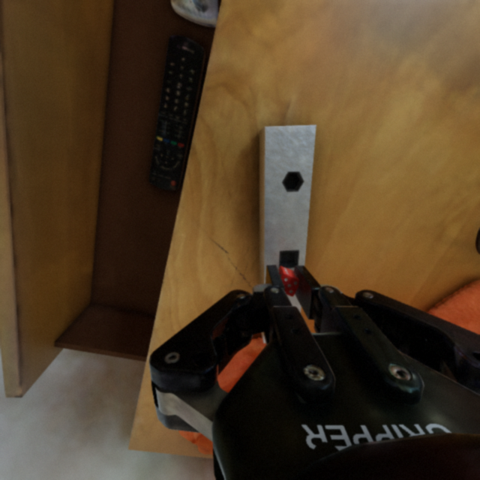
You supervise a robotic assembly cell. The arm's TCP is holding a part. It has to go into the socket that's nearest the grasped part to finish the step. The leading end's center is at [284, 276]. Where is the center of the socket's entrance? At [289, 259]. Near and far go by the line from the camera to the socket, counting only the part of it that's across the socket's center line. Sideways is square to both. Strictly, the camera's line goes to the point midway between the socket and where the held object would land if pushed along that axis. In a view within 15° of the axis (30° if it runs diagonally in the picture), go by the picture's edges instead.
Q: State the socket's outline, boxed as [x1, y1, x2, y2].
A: [279, 250, 298, 267]
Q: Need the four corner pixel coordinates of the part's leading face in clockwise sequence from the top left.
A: [280, 265], [297, 271], [288, 287], [272, 281]
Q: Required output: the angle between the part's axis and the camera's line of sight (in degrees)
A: 29 degrees
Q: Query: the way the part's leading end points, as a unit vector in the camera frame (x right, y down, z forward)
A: [0.00, -0.29, 0.96]
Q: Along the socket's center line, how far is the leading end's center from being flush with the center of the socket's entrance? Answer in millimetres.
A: 20.2 mm
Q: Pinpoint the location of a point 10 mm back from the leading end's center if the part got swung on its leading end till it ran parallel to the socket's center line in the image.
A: [288, 283]
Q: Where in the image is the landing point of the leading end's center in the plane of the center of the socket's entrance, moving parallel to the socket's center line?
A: [278, 264]
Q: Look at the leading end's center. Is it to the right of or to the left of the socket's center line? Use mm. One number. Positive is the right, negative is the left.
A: -9.5
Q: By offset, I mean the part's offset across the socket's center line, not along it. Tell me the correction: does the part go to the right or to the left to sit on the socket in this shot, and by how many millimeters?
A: To the right, 9.5 millimeters
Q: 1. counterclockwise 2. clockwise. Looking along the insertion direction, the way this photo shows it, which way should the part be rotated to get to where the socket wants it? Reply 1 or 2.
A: 1
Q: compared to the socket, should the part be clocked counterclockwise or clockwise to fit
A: counterclockwise
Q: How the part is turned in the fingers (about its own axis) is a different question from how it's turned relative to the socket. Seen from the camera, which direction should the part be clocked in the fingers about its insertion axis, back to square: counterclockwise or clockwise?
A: counterclockwise
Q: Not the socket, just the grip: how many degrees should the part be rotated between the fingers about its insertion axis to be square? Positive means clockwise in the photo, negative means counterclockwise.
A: -22°
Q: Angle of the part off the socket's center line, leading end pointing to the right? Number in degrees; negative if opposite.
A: +1
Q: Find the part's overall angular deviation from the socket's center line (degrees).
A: 5 degrees
